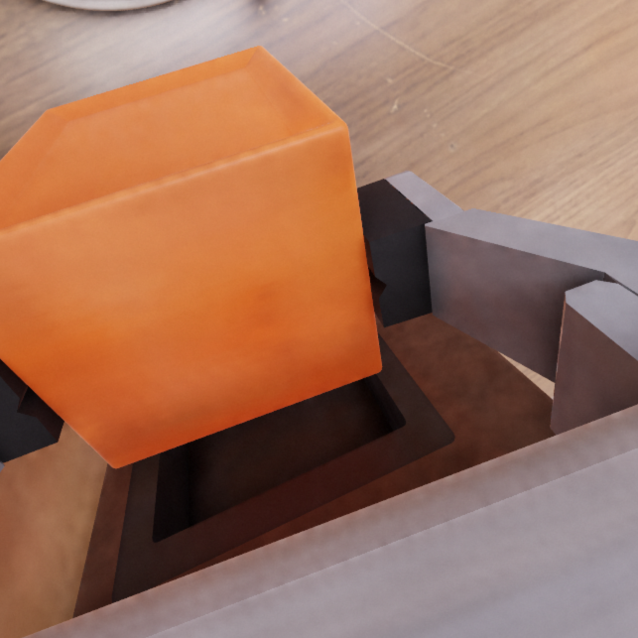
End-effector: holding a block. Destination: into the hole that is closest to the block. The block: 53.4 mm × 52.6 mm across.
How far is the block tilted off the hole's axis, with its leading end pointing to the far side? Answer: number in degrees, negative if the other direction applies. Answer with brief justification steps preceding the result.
If it were straight, the block would be seen about 57° from end-on
It's seen about 42° from end-on
Its rear end leans 57 - 42 = 15° to the near side, so its leading end points to the far side
Answer: 15
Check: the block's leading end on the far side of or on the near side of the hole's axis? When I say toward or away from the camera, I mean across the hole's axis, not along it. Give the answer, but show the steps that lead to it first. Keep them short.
Leading end at (233, 309), hole at (261, 378)
Gap along the axis ≈ 23.1 mm
Pushed straight in, it lands at (262, 381)
Its miss has a component of 3.0 px to the near side
Scale that way ≈ 2.88 px/mm
Offset = 3.0 / 2.88 = 1.0 mm
Answer: near side
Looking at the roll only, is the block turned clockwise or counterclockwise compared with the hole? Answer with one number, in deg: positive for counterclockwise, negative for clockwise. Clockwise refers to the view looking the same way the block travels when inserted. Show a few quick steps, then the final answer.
Across its leading end, its midline runs from (129, 346) to (334, 274)
Matched to the hole, that would run from (128, 351) to (332, 270)
So it's rolled about 3° clockwise
Answer: -3
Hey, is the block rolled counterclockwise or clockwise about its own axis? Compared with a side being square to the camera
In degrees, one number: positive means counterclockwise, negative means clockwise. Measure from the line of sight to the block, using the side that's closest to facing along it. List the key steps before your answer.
Across its leading end, its midline runs from (129, 346) to (334, 274)
Square to the camera, that would run from (128, 364) to (325, 261)
So it's rolled about 11° clockwise
Answer: -11
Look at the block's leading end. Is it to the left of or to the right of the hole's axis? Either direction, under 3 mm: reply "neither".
neither
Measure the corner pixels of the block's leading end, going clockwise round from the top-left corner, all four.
(138, 270), (303, 214), (384, 373), (113, 473)
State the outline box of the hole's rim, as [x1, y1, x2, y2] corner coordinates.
[151, 287, 408, 545]
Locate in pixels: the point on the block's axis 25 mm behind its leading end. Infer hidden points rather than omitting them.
(201, 235)
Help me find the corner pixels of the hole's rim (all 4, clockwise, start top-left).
(169, 350), (321, 287), (408, 424), (151, 545)
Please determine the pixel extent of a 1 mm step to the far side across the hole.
2.9
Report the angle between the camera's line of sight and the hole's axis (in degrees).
48 degrees
